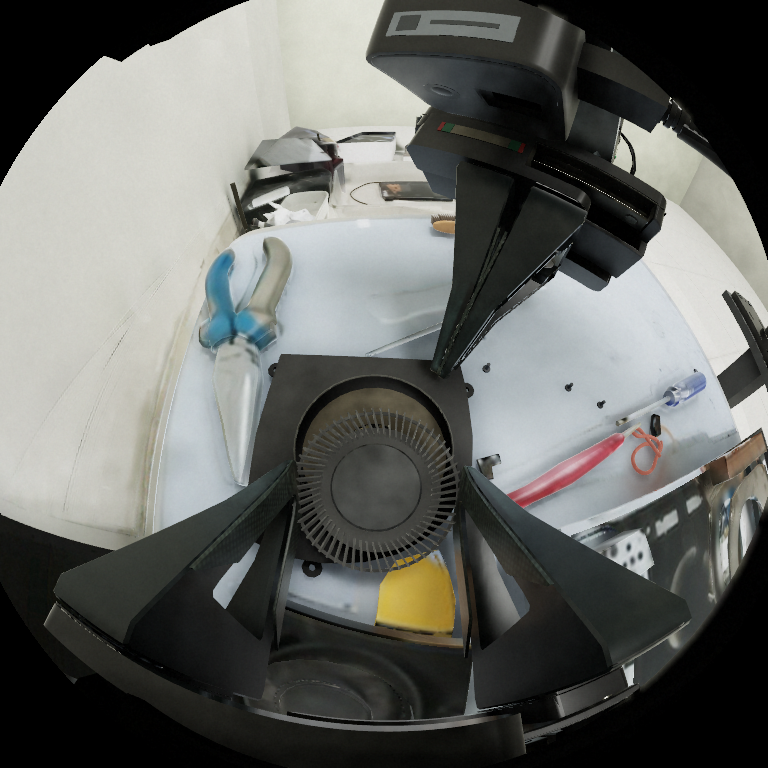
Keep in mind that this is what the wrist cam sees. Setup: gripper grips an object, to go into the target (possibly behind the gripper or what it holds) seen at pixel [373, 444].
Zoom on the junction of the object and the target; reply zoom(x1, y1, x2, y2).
zoom(180, 350, 570, 740)
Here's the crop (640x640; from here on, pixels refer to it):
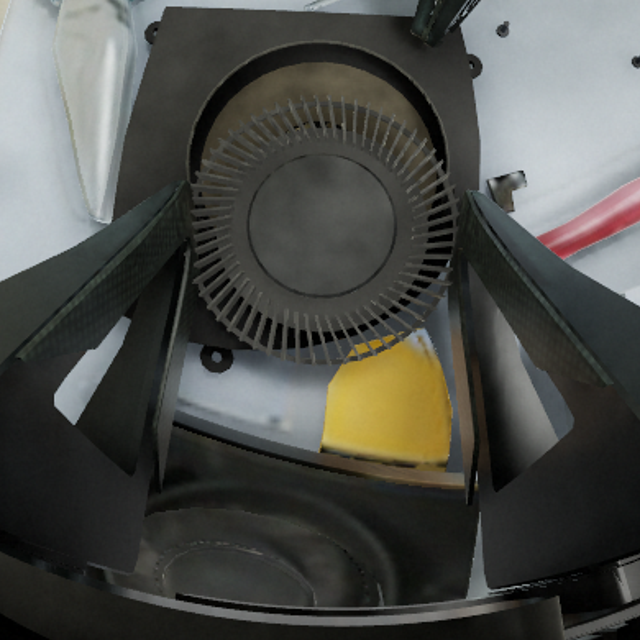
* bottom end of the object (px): (322, 227)
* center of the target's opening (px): (317, 154)
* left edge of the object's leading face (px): (187, 222)
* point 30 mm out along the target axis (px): (312, 100)
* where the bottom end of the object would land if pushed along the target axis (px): (322, 229)
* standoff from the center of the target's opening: 2.7 mm
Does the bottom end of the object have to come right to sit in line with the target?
no
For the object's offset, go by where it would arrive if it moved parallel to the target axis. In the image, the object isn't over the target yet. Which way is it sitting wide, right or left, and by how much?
Right, 1.3 mm
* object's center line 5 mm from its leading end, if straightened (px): (321, 223)
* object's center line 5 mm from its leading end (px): (321, 223)
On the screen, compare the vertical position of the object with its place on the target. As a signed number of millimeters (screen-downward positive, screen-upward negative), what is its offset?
+17.6 mm
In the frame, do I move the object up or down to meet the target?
up
